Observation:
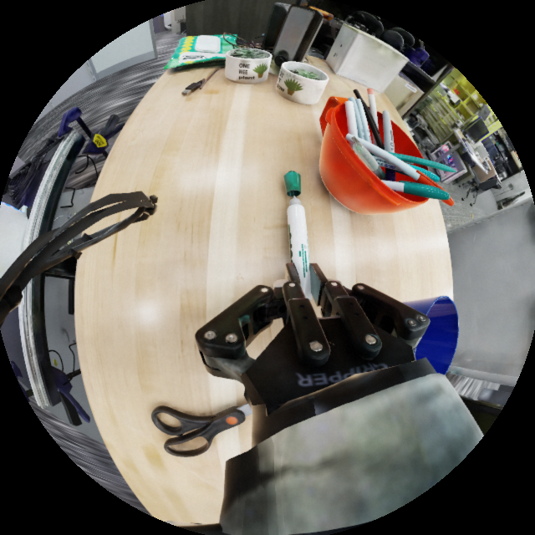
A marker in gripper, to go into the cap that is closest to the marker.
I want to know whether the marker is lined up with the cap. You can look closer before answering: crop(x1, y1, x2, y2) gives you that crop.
crop(250, 160, 350, 260)
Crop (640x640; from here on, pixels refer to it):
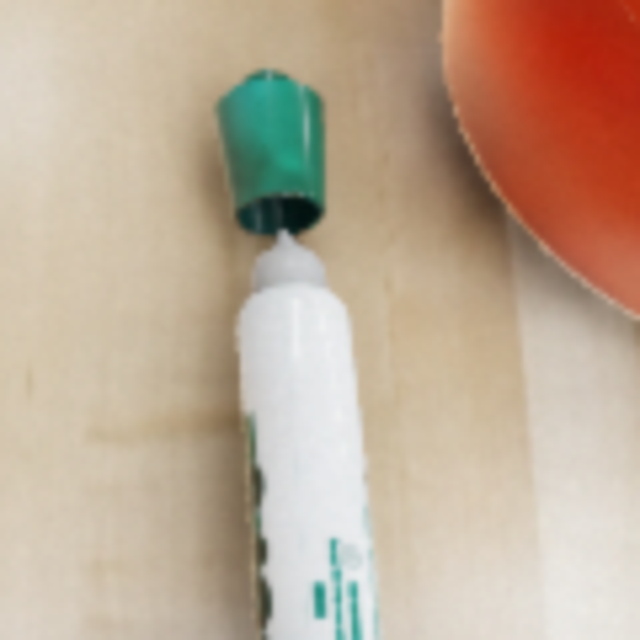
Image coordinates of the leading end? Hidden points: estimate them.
x=283, y=231
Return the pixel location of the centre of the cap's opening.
x=280, y=215
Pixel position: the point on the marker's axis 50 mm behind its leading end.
x=310, y=516
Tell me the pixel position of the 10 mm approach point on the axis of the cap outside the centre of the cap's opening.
x=285, y=268
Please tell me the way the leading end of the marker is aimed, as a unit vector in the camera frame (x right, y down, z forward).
[-0.02, -0.98, 0.22]
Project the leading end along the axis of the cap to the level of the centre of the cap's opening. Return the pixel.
x=281, y=209
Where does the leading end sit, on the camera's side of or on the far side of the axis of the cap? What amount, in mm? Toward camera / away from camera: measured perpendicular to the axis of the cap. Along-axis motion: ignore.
Camera's side, 2.1 mm
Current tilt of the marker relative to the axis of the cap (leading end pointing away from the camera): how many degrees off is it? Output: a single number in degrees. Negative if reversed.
5
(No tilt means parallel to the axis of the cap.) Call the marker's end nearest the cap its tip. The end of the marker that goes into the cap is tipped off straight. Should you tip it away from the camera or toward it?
toward
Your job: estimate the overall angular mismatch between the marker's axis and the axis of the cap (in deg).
5 deg
